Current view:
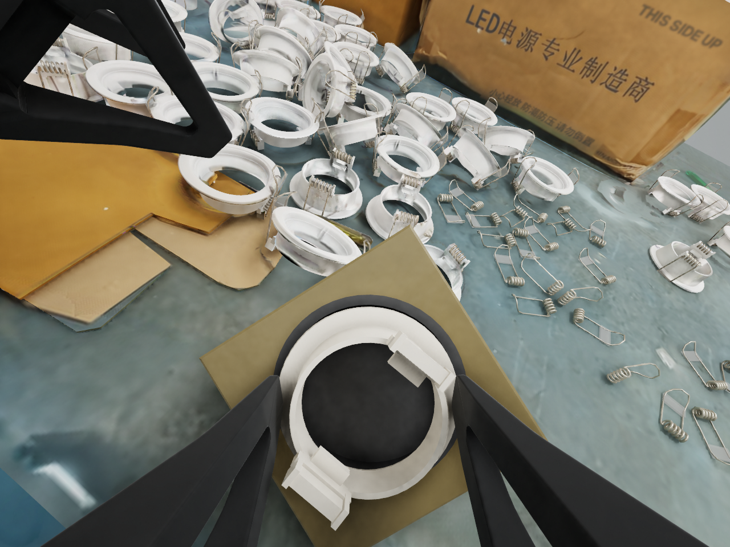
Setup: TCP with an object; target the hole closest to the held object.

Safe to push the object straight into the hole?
Not yet. Tilt the object's back end 3 degrees left and 5 degrees away from the camera, pivoting on its leading end. Then push it straight in.
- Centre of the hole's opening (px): (368, 392)
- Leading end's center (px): (367, 397)
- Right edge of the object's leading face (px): (457, 408)
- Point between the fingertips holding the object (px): (367, 389)
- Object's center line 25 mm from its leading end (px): (369, 426)
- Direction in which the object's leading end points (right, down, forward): [-0.01, 0.06, 1.00]
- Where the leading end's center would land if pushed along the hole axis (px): (368, 392)
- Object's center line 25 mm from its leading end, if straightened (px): (363, 433)
